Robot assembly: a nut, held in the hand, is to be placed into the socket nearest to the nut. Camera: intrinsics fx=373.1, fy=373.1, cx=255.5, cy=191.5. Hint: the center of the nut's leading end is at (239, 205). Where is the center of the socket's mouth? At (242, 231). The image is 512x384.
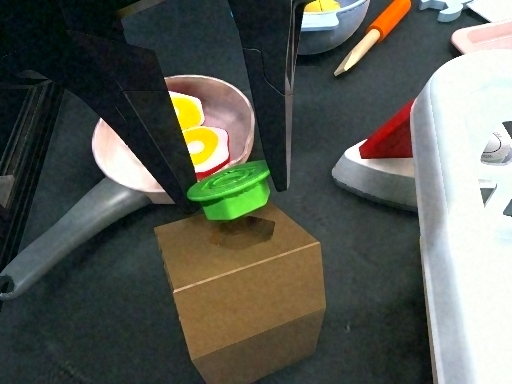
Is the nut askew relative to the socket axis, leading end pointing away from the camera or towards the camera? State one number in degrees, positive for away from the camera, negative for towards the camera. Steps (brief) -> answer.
If it were straight, the nut would be seen about 67° from end-on
It's seen about 73° from end-on
Its tail end leans 73 - 67 = 6° away from the camera, so its leading end points towards the camera
=> -6
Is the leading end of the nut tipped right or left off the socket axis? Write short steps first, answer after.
Leading end at (239, 205)
10 mm back along its center line: (230, 182)
If it were straight, that would be at (235, 182)
The difference has a component of 4.6 px left
At about 2.63 px/mm, that's 4.6 / 2.63 = 1.7 mm
Its tail end leans asin(1.7 / 10) = 10° that way, so its leading end points right
=> right
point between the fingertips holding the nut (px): (243, 199)
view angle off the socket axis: 63 degrees
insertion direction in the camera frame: [0.14, 0.92, 0.37]
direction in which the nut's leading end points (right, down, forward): [0.32, 0.91, 0.28]
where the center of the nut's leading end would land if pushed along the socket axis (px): (244, 233)
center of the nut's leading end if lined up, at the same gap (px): (238, 204)
